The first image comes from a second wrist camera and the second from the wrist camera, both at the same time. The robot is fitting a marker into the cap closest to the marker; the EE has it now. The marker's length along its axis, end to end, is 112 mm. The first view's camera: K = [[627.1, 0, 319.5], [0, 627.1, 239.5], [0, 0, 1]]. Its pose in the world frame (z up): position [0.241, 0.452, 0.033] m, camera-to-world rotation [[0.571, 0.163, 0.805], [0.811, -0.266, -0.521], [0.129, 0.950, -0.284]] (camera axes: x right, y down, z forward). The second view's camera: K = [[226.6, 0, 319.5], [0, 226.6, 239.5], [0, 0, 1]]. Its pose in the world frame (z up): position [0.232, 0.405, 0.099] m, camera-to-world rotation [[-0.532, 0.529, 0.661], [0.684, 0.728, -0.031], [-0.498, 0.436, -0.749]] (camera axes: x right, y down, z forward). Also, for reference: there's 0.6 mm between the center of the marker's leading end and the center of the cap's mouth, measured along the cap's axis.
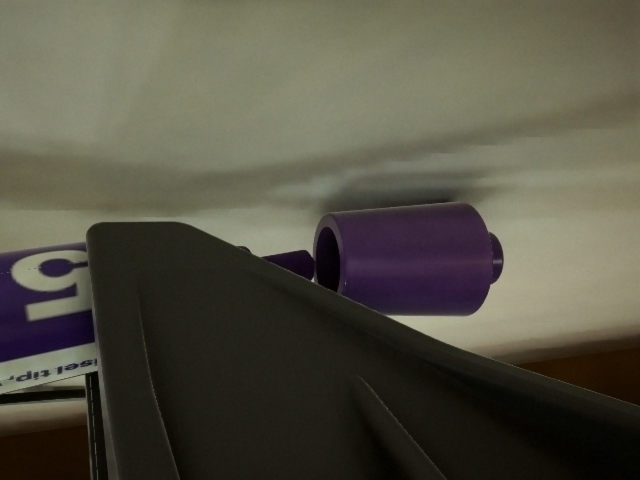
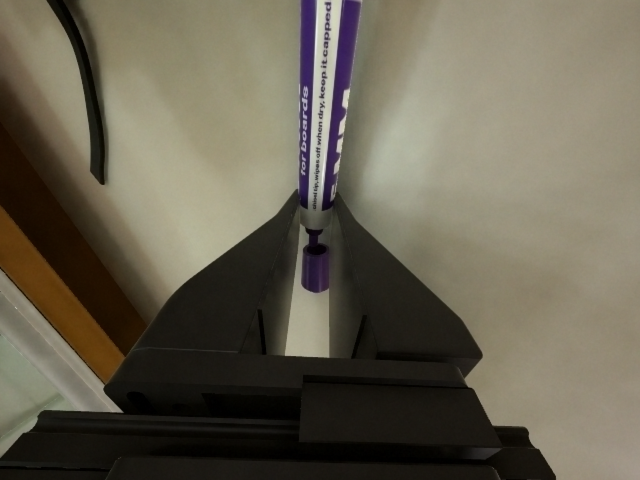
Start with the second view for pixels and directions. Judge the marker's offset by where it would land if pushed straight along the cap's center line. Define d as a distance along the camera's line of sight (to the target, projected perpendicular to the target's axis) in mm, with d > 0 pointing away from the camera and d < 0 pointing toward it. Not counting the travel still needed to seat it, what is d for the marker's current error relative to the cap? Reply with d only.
2
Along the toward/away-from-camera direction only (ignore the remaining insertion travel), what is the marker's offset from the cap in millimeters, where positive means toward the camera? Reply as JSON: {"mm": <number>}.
{"mm": -2}
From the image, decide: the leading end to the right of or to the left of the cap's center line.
left
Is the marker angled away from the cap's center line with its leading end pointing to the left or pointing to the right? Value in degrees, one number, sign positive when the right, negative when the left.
-3
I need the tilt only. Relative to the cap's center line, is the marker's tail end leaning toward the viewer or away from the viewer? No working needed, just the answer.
toward
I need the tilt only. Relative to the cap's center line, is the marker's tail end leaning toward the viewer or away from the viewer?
toward
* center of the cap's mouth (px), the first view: (327, 263)
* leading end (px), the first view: (316, 263)
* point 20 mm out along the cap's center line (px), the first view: (192, 268)
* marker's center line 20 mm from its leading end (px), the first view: (194, 286)
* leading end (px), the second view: (312, 246)
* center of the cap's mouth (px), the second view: (316, 249)
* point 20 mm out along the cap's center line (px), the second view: (316, 215)
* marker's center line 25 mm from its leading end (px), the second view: (315, 209)
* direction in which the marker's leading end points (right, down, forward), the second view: [-0.07, 0.72, 0.69]
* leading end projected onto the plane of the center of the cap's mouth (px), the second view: (312, 247)
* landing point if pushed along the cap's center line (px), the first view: (320, 263)
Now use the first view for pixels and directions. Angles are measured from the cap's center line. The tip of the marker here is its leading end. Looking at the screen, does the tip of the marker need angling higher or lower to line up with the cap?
Lower
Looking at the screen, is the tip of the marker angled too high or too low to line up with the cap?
Too high
